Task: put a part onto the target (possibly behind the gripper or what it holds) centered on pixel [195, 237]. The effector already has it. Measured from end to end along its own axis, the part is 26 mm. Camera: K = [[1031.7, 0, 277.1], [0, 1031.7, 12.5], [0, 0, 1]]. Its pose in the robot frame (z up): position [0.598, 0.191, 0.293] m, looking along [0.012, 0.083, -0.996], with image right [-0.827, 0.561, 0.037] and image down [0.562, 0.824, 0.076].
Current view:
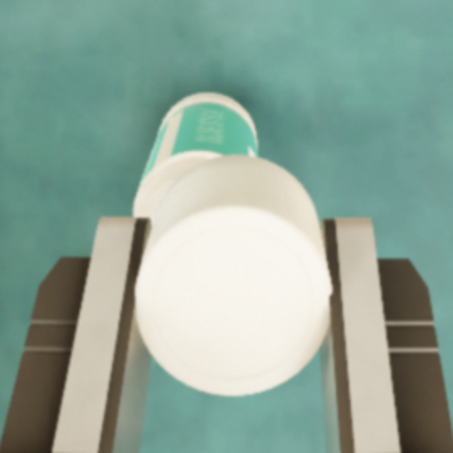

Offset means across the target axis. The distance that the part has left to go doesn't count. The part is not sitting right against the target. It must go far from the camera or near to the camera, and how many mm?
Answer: Far from the camera, by 8 mm.
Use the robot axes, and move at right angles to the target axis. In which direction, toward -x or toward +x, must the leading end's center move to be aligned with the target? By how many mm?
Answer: +x, 10 mm
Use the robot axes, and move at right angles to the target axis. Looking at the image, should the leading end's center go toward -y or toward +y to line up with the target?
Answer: +y
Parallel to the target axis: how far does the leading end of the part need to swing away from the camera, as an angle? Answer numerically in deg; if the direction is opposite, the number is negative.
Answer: 2
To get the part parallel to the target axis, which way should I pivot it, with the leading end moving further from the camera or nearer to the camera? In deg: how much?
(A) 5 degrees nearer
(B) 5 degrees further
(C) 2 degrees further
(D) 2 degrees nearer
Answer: C
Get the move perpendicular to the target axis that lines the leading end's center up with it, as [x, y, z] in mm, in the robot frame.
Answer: [10.0, 1.9, 0.0]
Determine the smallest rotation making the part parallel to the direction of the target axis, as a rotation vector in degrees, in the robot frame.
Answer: [2, -2, 0]
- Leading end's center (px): (236, 235)
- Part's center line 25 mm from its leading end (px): (233, 300)
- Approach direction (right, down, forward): [-0.04, -0.08, 1.00]
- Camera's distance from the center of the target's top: 18.4 cm
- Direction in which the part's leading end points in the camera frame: [-0.03, -0.12, 0.99]
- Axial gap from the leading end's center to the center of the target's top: 24 mm
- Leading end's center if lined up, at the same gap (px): (188, 282)
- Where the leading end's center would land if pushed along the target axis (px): (236, 196)
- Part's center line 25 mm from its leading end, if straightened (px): (235, 292)
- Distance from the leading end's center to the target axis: 10 mm
